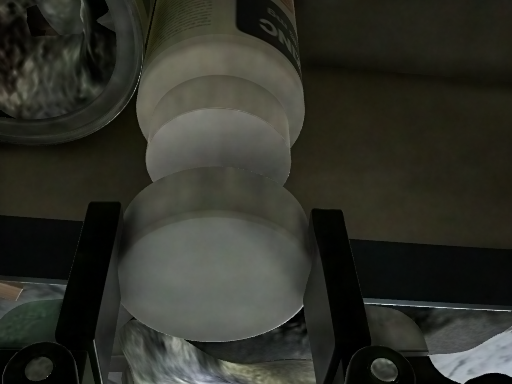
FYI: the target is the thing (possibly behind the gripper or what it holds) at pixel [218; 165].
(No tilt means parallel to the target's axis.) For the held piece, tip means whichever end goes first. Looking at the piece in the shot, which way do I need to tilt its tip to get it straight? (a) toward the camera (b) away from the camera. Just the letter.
a
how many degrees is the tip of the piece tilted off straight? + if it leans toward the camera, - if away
-4.7°
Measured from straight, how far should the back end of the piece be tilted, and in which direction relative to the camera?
4.7°, away from the camera
